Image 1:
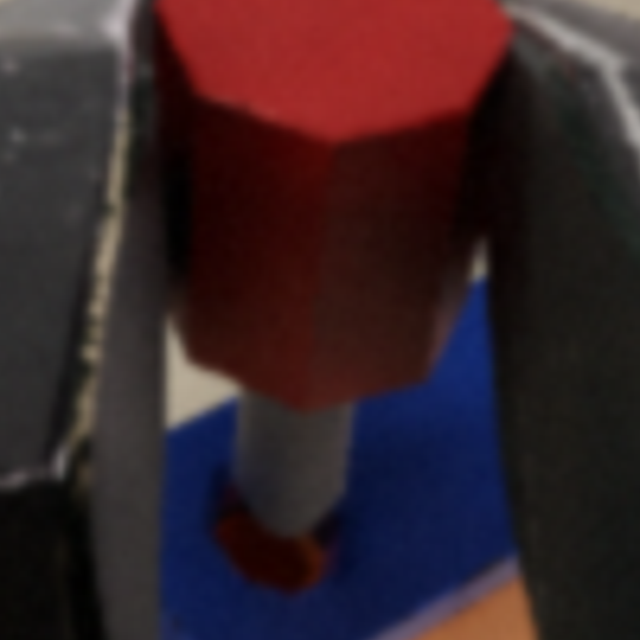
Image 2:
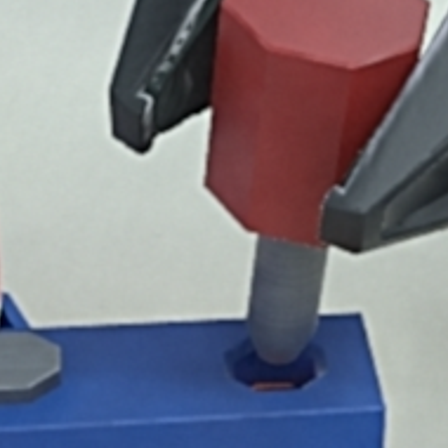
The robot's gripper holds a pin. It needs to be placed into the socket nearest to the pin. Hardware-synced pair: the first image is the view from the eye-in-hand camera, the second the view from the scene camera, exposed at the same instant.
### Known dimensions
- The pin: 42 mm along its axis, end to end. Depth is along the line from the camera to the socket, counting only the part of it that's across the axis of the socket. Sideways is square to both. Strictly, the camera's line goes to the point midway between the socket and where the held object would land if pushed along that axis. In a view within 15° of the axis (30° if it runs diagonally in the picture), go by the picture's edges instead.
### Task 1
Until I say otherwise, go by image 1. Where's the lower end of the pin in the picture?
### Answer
(285, 510)
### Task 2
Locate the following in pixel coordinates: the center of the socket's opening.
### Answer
(282, 521)
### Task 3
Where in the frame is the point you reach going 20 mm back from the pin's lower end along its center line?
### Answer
(305, 302)
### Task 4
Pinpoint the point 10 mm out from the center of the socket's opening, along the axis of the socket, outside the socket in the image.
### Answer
(322, 444)
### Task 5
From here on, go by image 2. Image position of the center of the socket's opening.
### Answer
(275, 362)
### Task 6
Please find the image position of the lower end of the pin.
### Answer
(277, 350)
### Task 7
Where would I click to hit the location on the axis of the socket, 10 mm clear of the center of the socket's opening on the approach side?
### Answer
(275, 276)
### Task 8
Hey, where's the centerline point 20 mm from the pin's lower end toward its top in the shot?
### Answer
(299, 197)
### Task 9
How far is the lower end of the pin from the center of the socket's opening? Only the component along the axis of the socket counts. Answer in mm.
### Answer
1 mm
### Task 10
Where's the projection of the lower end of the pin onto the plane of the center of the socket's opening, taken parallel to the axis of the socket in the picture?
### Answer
(277, 362)
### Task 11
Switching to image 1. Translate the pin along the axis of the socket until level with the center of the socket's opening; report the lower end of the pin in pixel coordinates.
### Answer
(279, 521)
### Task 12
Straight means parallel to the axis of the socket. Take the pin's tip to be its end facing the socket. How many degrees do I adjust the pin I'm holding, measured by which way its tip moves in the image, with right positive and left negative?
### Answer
-13°
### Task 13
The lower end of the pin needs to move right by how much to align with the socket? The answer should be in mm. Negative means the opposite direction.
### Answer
0
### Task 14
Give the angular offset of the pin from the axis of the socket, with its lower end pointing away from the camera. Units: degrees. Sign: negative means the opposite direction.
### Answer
-2
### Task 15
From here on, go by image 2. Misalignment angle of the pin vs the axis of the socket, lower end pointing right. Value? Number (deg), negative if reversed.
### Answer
-6
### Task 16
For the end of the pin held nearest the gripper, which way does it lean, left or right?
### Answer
right
